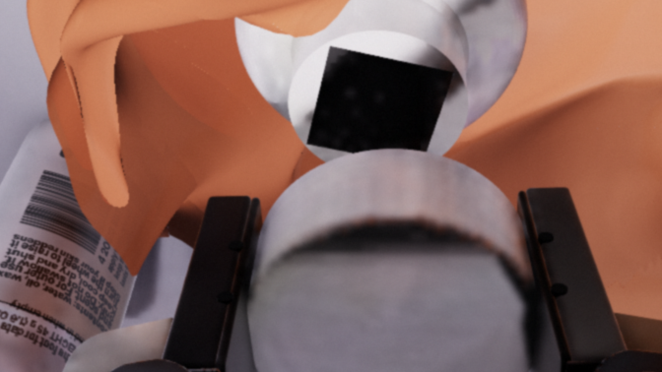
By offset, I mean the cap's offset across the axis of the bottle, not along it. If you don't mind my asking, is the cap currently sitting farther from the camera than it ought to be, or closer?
farther
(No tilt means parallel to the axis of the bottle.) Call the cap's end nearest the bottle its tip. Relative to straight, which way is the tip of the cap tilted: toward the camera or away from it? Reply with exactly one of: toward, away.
away
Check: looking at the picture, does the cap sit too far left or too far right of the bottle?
Too far right
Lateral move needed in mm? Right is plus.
-2.8 mm
